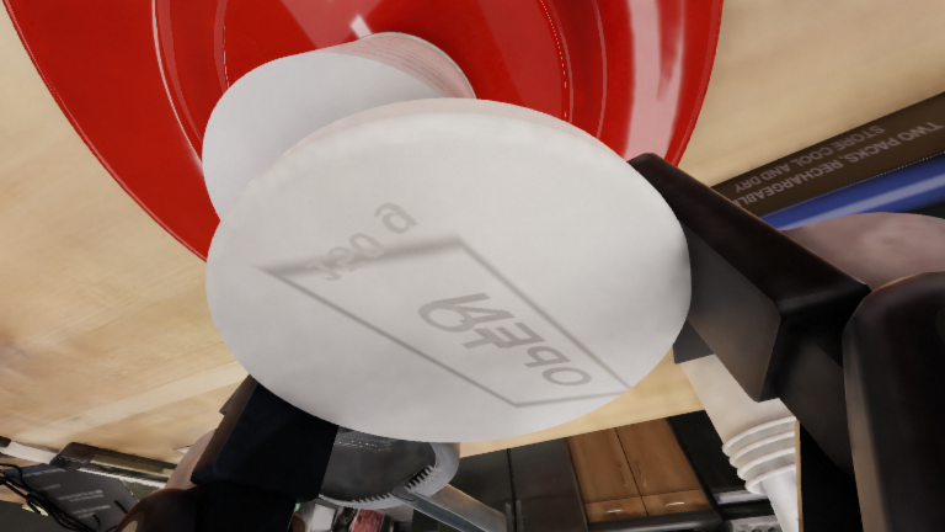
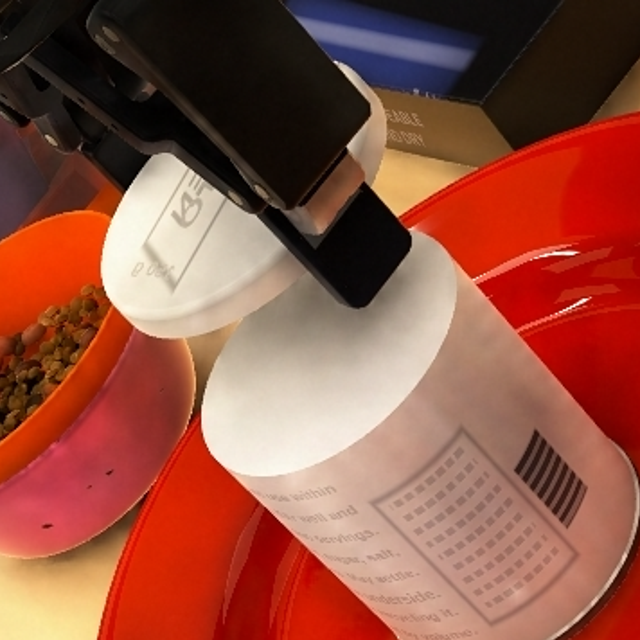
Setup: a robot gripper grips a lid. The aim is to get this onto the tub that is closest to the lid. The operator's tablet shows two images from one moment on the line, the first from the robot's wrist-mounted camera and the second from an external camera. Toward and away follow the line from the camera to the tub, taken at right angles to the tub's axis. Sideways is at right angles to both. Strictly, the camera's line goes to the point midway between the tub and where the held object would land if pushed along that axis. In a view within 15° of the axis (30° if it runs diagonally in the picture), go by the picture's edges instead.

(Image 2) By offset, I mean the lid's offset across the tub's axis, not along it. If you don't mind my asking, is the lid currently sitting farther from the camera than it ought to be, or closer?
farther
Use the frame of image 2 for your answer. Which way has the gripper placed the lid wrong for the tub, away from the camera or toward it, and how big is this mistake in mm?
Away from the camera, 22.4 mm.
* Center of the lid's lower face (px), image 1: [457, 318]
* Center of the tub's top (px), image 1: [365, 222]
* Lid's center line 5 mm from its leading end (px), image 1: [457, 339]
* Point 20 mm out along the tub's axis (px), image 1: [343, 272]
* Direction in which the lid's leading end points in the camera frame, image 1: [-0.03, -0.63, 0.78]
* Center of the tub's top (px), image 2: [324, 348]
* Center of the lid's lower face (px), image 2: [249, 206]
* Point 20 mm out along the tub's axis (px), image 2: [274, 296]
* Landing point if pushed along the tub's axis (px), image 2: [320, 283]
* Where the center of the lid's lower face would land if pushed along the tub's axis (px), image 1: [456, 237]
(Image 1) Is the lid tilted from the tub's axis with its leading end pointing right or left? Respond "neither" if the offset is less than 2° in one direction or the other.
neither
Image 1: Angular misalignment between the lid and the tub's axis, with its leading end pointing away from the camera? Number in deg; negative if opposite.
0
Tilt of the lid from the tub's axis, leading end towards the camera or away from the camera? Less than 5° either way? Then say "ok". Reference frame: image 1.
ok
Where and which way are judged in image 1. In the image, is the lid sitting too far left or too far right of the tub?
Right
